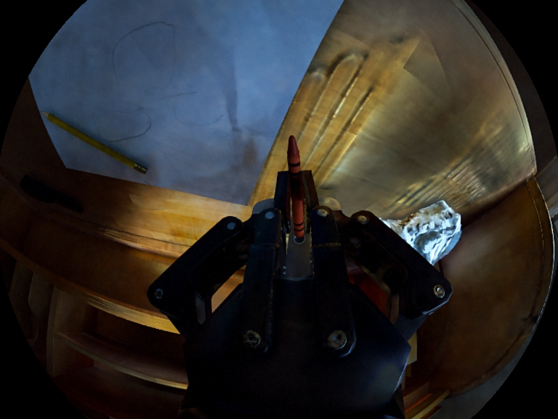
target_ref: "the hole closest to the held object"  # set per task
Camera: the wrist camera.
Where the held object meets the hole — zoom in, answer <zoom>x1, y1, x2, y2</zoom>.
<zoom>250, 170, 350, 270</zoom>
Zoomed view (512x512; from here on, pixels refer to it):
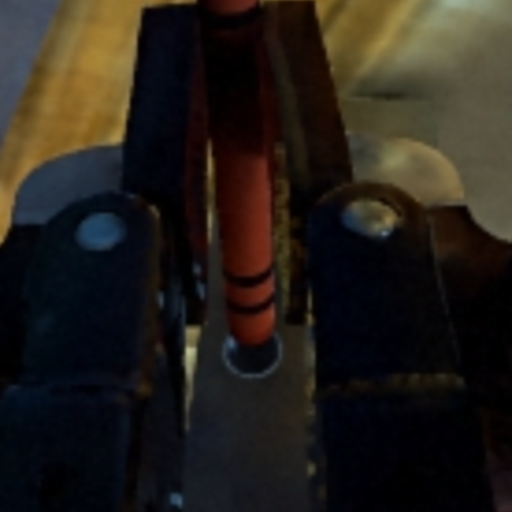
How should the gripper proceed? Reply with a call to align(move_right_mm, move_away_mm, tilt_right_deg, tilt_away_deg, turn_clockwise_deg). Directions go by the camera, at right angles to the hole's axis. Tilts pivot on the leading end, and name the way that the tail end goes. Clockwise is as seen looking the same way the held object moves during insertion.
align(-0.2, 0.2, -2, -15, 0)
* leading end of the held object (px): (250, 329)
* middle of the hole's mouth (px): (252, 350)
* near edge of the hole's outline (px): (255, 374)
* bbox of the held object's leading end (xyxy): [228, 312, 273, 346]
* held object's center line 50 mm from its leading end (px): (234, 80)
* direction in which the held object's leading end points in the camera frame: [0.11, 0.74, 0.66]
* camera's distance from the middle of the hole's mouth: 17.5 cm
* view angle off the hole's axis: 24°
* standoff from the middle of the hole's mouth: 9.1 mm
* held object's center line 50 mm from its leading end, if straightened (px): (228, 155)
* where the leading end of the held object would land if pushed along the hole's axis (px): (253, 351)
